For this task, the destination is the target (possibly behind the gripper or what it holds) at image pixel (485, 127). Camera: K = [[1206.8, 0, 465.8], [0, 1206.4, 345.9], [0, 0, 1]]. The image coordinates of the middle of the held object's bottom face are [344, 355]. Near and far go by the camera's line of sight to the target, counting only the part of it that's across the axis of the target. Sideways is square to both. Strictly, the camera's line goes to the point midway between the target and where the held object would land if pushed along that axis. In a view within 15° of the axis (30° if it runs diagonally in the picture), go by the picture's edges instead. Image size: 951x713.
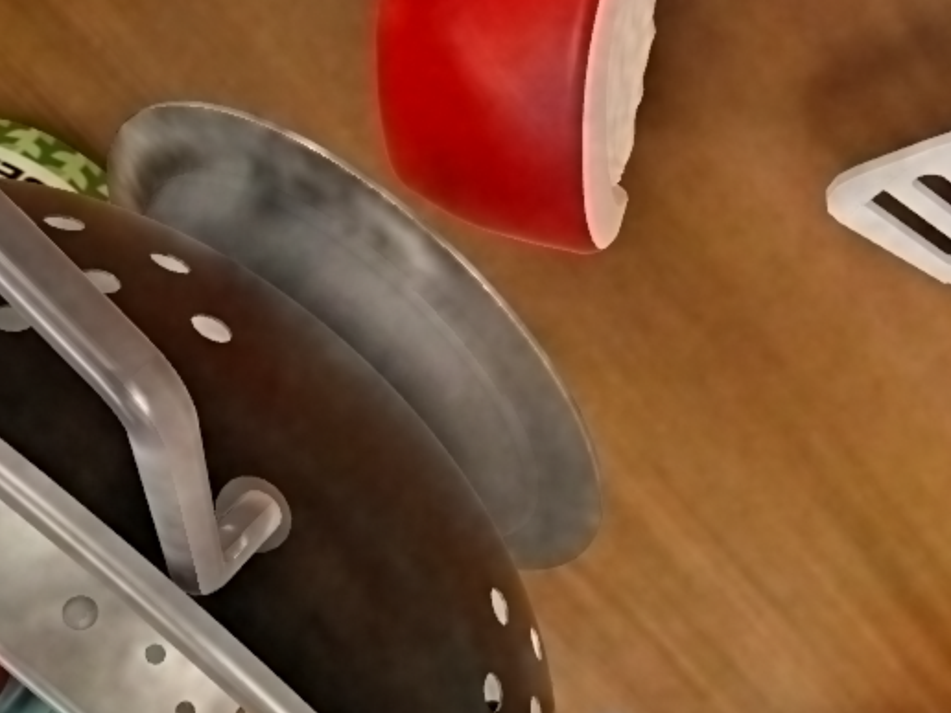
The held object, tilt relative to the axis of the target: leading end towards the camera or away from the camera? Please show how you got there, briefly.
If it were straight, the held object would be seen about 57° from end-on
It's seen about 66° from end-on
Its back end leans 66 - 57 = 9° away from the camera, so its leading end points towards the camera
Final answer: towards
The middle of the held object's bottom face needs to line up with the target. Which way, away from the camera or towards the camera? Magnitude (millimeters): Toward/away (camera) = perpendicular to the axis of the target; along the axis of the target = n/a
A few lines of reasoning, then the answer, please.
Leading end at [344, 355], target at [485, 127]
Gap along the axis ≈ 34.1 mm
Pushed straight on, it lands at [487, 154]
Its miss has a component of 20.4 px away from the camera
Scale that way ≈ 6.27 px/mm
Offset = 20.4 / 6.27 = 3.3 mm
Final answer: 3.3 mm towards
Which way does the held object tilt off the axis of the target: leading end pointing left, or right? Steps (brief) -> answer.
Leading end at [344, 355]
30 mm back along its center line: [132, 588]
If it were straight, that would be at [171, 599]
The difference has a component of 37.8 px left
At about 11.72 px/mm, that's 37.8 / 11.72 = 3.2 mm
Its back end leans asin(3.2 / 30) = 6° that way, so its leading end points right
Final answer: right
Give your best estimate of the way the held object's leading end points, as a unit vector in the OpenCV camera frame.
[0.57, -0.68, 0.47]
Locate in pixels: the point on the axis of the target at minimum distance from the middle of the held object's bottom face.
[338, 328]
